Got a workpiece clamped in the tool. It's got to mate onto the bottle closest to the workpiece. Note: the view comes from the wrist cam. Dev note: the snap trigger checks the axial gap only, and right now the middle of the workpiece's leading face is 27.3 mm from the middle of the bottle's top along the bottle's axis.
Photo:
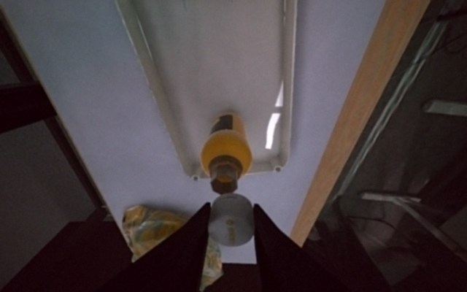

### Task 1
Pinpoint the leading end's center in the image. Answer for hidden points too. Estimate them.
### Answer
(232, 209)
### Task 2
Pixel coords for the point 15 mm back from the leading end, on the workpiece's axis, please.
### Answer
(231, 227)
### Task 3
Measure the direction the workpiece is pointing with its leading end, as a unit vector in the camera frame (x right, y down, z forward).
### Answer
[0.02, -0.42, 0.91]
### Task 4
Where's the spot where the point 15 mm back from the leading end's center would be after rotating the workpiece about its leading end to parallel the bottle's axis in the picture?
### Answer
(231, 228)
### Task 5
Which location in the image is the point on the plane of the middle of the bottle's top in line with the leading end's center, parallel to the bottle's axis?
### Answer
(232, 182)
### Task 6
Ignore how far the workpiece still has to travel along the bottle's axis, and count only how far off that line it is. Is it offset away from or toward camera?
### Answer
Toward
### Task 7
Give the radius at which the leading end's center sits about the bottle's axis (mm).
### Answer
8.3 mm
